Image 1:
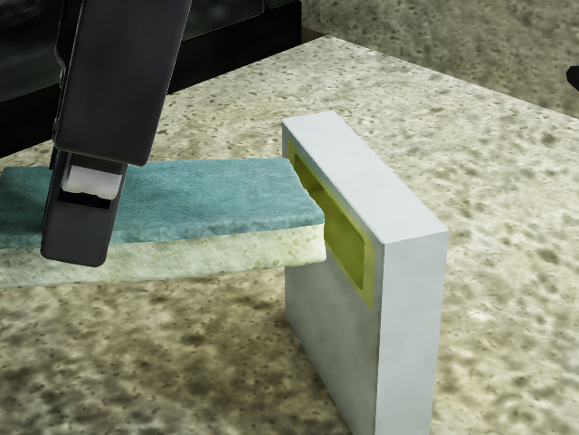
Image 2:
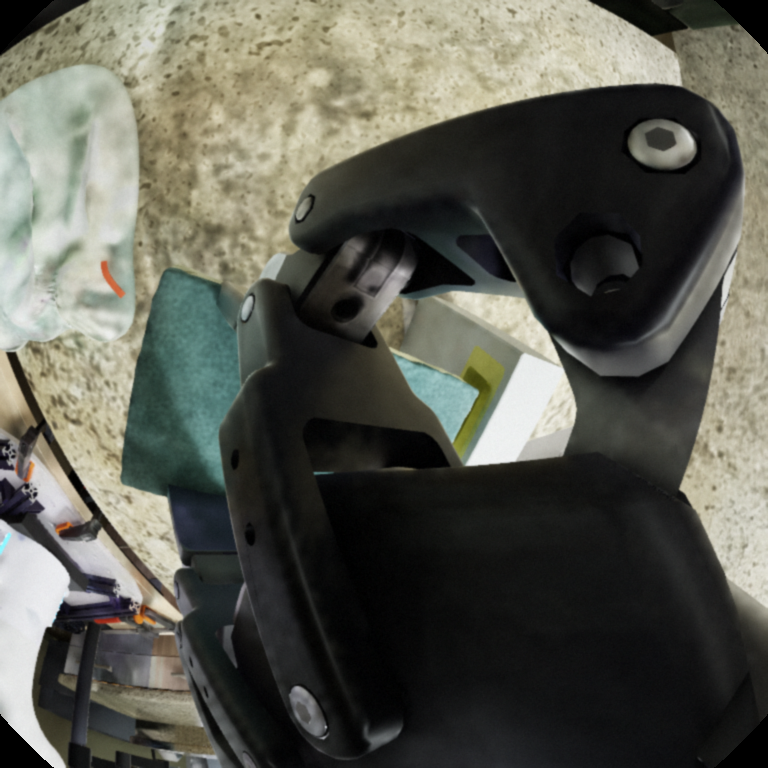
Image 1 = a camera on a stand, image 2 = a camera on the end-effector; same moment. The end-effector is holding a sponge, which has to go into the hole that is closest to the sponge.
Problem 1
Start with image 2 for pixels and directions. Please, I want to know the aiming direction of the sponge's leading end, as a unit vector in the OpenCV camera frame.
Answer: [0.84, 0.30, 0.46]

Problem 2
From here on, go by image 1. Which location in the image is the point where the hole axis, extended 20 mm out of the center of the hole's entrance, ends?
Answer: (278, 226)

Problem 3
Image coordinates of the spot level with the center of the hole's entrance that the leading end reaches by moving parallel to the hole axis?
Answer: (327, 202)

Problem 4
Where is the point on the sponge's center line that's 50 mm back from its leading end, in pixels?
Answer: (177, 213)

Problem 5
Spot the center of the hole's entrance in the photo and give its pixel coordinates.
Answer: (326, 217)

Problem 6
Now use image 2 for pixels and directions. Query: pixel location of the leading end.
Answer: (431, 458)

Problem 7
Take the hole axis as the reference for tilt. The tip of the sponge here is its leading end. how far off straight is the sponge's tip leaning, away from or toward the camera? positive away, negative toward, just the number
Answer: +7°

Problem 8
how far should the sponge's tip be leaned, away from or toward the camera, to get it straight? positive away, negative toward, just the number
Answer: -7°

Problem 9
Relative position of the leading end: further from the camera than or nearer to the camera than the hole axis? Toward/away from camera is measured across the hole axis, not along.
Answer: nearer

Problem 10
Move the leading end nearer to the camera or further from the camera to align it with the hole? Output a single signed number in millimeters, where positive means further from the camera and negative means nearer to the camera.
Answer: 5.6

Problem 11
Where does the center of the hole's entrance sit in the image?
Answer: (443, 447)

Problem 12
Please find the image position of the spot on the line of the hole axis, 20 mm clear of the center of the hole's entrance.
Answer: (403, 441)

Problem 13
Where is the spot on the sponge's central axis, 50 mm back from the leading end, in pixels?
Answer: (321, 430)

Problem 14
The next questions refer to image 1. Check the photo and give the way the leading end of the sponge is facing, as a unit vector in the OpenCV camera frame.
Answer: [0.98, -0.06, 0.20]

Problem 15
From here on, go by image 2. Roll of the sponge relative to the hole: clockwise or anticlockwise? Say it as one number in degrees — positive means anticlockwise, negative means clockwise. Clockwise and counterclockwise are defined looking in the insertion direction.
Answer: 10

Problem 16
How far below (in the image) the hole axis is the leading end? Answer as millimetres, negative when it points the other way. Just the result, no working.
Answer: 5.2

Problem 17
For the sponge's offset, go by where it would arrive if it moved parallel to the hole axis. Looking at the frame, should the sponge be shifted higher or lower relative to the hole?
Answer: Higher

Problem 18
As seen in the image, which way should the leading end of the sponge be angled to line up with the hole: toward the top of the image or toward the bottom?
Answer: top

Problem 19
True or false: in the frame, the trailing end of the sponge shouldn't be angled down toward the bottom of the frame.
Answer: False

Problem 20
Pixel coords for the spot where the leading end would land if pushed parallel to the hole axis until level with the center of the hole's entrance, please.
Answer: (448, 460)

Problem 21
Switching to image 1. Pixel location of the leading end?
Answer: (307, 206)

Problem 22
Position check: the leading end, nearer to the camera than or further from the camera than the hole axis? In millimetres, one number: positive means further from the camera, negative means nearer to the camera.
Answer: -5.2

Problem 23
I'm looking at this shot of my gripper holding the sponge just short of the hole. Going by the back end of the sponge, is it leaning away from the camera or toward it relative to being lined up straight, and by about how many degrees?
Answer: Away from the camera, 4°

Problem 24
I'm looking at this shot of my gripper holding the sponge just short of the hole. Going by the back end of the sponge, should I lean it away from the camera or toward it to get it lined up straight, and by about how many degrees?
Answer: Toward the camera, 4°
